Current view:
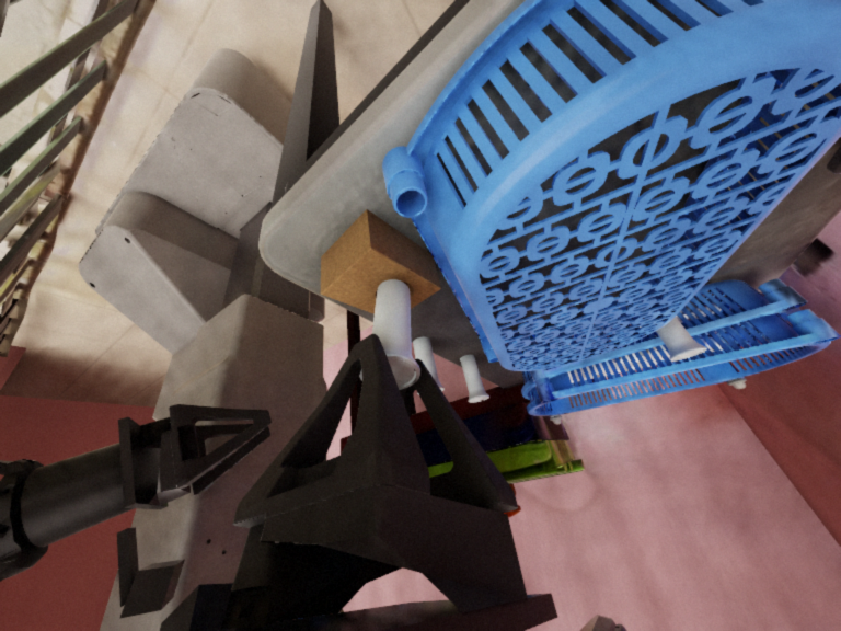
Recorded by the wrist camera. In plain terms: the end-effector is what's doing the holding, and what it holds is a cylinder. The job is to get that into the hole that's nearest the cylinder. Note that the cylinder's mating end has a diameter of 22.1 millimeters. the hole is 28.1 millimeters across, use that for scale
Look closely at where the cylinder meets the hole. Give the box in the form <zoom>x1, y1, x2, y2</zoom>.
<zoom>310, 250, 510, 450</zoom>
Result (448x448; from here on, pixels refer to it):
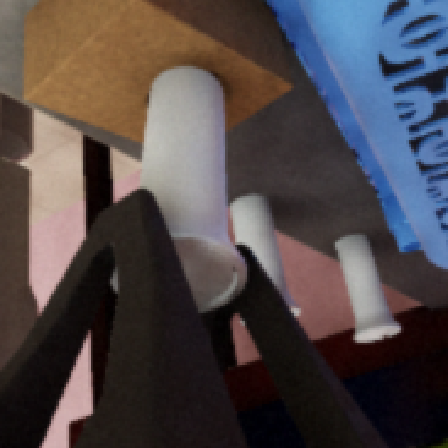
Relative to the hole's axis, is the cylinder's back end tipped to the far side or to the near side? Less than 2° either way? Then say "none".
Near side
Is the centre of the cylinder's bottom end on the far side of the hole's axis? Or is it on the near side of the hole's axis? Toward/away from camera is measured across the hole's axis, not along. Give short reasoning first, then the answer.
Leading end at (187, 94), hole at (190, 98)
Gap along the axis ≈ 4.7 mm
Pushed straight in, it lands at (185, 82)
Its miss has a component of 16.7 px to the near side
Scale that way ≈ 1.93 px/mm
Offset = 16.7 / 1.93 = 8.7 mm
Answer: Near side
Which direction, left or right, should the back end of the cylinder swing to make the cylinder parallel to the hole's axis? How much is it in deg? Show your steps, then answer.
Leading end at (187, 94)
50 mm back along its center line: (181, 224)
If it were straight, that would be at (210, 247)
The difference has a component of 24.4 px left
At about 3.97 px/mm, that's 24.4 / 3.97 = 6.1 mm
Its back end leans asin(6.1 / 50) = 7° that way, so its leading end points right
Answer: 7° right
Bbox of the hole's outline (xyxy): [146, 70, 233, 123]
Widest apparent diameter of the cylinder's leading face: 73 px
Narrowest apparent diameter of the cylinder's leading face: 56 px
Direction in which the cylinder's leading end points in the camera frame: [-0.04, -0.70, 0.72]
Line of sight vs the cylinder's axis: 39°
